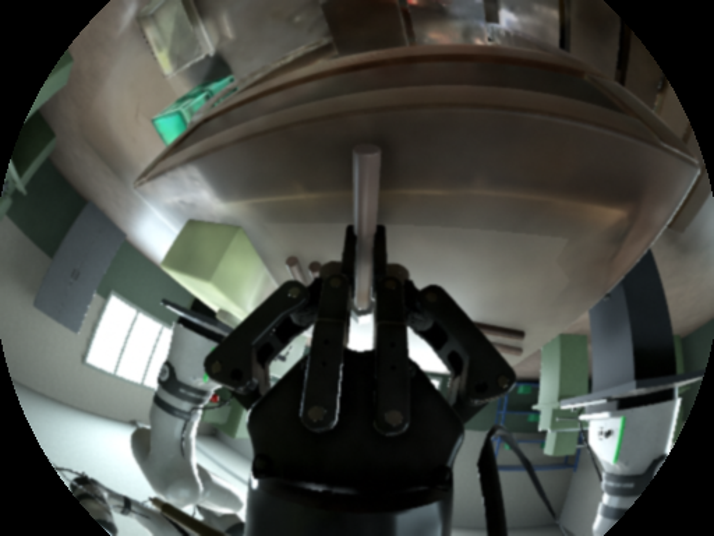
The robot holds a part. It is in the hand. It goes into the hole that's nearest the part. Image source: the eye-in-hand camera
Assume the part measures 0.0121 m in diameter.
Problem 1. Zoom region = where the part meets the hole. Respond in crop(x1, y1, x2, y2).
crop(290, 220, 430, 360)
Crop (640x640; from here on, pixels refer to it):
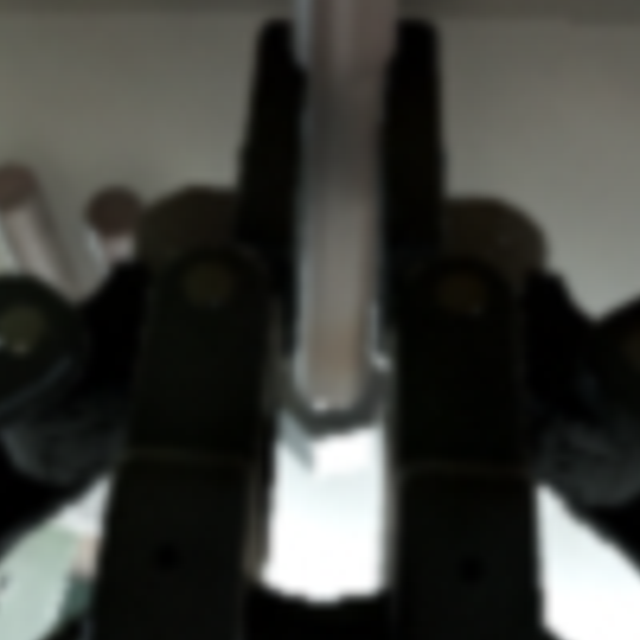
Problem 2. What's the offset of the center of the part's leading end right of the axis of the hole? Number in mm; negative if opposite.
0.2
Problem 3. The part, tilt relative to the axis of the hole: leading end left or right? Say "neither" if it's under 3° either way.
neither
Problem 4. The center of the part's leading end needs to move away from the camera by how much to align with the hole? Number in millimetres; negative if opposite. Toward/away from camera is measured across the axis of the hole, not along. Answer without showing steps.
3.7
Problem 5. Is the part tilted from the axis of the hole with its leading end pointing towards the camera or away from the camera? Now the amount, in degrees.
10° towards
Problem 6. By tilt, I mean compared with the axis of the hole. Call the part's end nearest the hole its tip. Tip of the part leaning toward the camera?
Yes
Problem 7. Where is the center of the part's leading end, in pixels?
(332, 382)
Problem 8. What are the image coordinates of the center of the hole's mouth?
(331, 386)
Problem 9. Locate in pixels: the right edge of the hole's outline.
(366, 386)
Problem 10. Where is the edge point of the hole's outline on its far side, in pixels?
(331, 354)
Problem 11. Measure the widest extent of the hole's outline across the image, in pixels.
70
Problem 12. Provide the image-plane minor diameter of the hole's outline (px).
64
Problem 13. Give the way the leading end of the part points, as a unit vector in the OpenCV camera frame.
[0.00, 0.64, 0.77]
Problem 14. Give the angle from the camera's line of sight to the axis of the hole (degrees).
21
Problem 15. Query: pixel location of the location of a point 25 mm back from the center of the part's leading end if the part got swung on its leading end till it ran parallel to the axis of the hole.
(332, 321)
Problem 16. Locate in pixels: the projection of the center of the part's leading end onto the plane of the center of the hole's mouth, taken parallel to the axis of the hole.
(332, 405)
